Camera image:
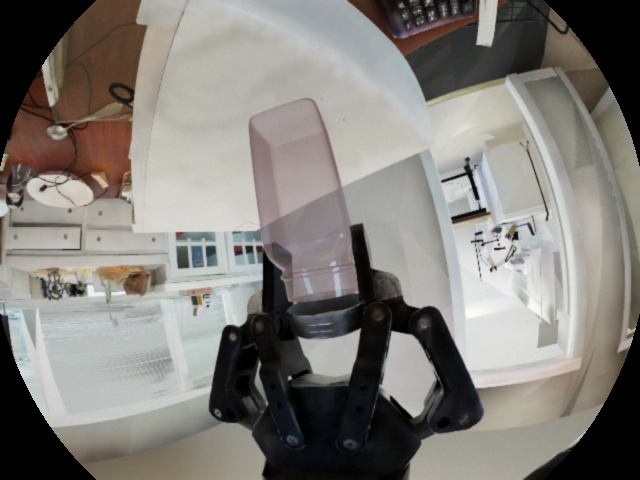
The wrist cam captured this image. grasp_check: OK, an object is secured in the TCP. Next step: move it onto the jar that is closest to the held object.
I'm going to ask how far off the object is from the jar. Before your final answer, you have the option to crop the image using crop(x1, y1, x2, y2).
crop(230, 220, 380, 370)
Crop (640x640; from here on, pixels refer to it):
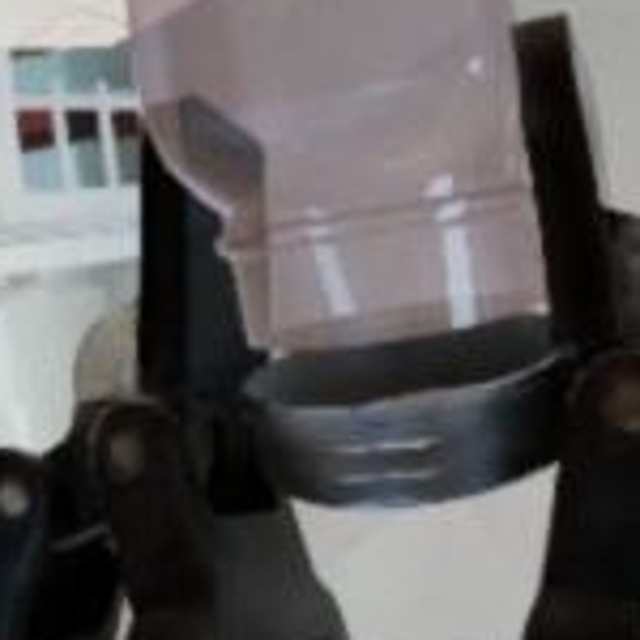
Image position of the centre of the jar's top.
(401, 320)
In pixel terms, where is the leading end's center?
(408, 354)
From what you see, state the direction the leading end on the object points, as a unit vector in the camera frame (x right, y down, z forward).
[-0.17, -0.98, 0.05]
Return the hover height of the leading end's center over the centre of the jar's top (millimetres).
4.6 mm
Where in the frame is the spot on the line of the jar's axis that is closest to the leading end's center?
(407, 357)
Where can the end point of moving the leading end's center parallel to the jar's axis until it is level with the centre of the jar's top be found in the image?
(402, 318)
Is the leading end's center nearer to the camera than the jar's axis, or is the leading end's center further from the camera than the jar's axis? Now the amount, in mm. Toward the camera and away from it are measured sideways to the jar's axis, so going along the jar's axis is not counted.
Unclear from this view: somewhere between 13.0 mm nearer and 7.0 mm further. A closer look or another angle would help.
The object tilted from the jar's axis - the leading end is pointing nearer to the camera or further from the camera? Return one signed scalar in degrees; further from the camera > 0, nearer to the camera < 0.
-5
